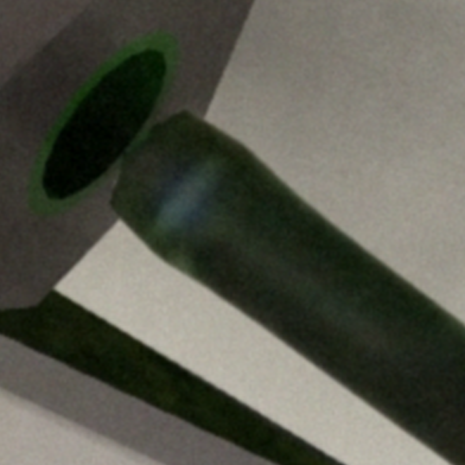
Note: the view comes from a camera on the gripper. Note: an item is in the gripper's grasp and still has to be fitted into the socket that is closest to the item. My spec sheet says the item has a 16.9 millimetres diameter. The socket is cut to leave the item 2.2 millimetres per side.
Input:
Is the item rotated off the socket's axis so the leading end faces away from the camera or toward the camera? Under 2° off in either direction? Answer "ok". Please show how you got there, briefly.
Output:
If it were straight, the item would be seen about 71° from end-on
It's seen about 71° from end-on
Its rear end leans 71 - 71 = 0°
=> ok
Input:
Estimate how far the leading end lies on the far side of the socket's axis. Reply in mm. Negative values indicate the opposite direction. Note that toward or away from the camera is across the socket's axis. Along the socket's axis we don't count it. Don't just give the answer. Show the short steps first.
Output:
Leading end at (139, 153), socket at (105, 125)
Gap along the axis ≈ 2.8 mm
Pushed straight in, it lands at (122, 140)
Its miss has a component of 22.9 px away from the camera
Scale that way ≈ 2.9 px/mm
Offset = 22.9 / 2.9 = 7.9 mm
=> +7.9
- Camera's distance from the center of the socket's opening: 19.4 cm
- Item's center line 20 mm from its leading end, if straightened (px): (266, 249)
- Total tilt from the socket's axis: 1°
